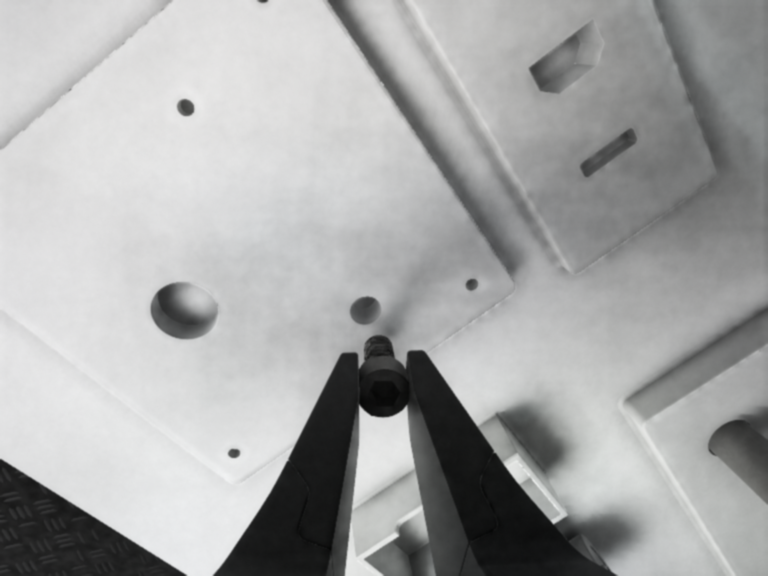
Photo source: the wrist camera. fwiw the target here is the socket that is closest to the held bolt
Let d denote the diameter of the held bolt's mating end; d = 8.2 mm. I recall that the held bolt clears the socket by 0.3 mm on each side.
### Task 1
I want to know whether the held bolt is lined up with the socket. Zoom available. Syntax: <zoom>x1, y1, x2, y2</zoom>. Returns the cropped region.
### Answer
<zoom>250, 220, 440, 410</zoom>
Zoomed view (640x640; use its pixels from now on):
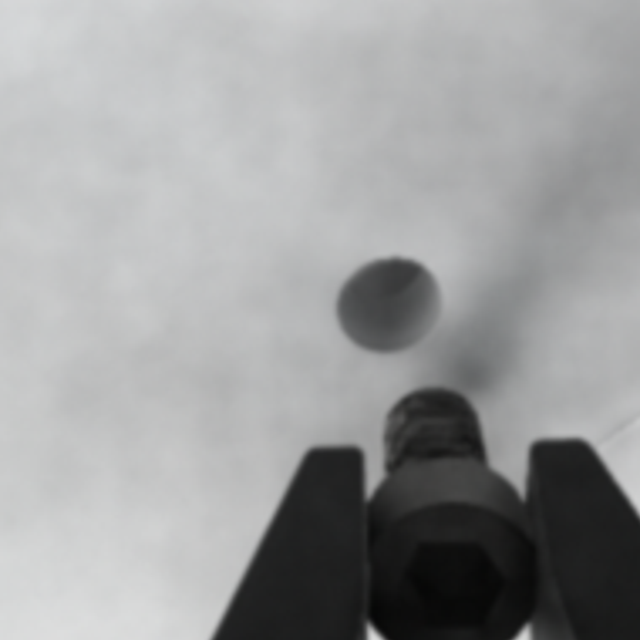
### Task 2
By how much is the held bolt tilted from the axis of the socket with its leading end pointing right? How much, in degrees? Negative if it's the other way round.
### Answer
4
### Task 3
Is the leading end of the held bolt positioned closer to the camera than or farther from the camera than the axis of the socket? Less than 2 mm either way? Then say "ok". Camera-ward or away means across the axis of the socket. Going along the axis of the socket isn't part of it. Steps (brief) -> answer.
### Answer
Leading end at (431, 430), socket at (390, 306)
Gap along the axis ≈ 5.6 mm
Pushed straight in, it lands at (421, 396)
Its miss has a component of 95.7 px farther from the camera
Scale that way ≈ 10.06 px/mm
Offset = 95.7 / 10.06 = 9.5 mm
Answer: farther
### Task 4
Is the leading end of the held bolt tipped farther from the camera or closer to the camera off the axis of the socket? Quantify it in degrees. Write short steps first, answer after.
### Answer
If it were straight, the held bolt would be seen about 33° from end-on
It's seen about 22° from end-on
Its rear end leans 33 - 22 = 11° closer to the camera, so its leading end points farther from the camera
Answer: 11° farther
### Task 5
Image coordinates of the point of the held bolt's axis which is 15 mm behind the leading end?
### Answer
(440, 505)
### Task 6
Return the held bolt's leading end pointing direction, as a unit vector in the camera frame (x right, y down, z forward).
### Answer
[-0.06, -0.27, 0.96]
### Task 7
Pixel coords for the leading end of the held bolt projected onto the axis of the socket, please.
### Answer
(400, 337)
